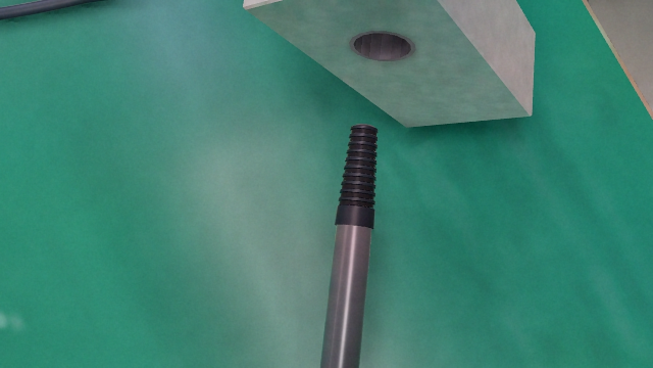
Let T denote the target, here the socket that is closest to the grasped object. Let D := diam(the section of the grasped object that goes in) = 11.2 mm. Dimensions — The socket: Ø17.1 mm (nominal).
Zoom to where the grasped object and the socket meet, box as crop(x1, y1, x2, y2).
crop(270, 0, 510, 240)
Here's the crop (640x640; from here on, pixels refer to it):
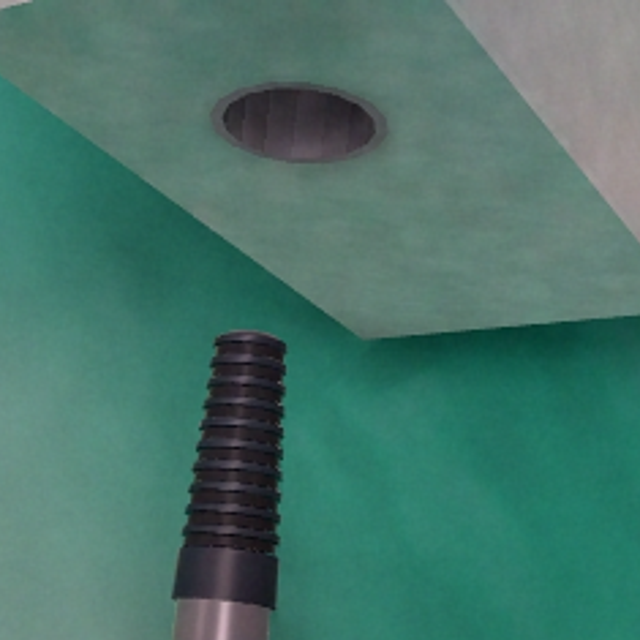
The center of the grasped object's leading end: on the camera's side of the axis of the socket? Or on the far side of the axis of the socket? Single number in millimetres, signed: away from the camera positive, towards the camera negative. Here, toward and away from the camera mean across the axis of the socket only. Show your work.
Leading end at x=251, y=336, socket at x=298, y=124
Gap along the axis ≈ 22.6 mm
Pushed straight in, it lands at x=270, y=155
Its miss has a component of 32.7 px away from the camera
Scale that way ≈ 3.85 px/mm
Offset = 32.7 / 3.85 = 8.5 mm
Final answer: 8.5
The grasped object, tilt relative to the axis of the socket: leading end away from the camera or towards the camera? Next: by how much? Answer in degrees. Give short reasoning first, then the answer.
If it were straight, the grasped object would be seen about 71° from end-on
It's seen about 76° from end-on
Its back end leans 76 - 71 = 5° away from the camera, so its leading end points towards the camera
Final answer: 5° towards
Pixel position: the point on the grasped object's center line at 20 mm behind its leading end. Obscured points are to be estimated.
x=233, y=507
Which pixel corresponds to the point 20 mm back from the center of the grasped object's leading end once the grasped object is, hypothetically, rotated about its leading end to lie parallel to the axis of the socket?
x=233, y=505
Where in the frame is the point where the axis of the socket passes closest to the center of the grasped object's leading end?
x=279, y=314
